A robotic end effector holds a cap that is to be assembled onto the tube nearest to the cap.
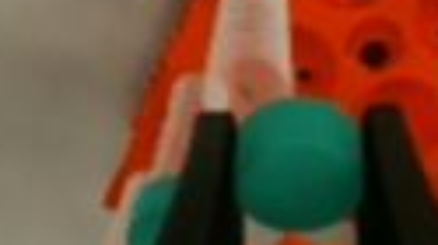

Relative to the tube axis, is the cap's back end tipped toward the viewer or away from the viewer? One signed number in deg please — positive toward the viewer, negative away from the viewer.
-10
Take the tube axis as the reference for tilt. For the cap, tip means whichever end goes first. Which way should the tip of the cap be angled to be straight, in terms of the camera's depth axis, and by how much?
Away from the camera, 10°
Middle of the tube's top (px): (247, 96)
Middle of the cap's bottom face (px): (297, 146)
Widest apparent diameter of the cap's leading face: 128 px
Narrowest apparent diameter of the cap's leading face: 96 px
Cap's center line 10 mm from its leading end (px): (298, 189)
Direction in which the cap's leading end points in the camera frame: [0.02, -0.63, 0.78]
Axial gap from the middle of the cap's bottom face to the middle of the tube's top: 14 mm
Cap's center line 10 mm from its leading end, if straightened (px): (299, 180)
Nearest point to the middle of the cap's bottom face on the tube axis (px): (244, 136)
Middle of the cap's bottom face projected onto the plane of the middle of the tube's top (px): (294, 105)
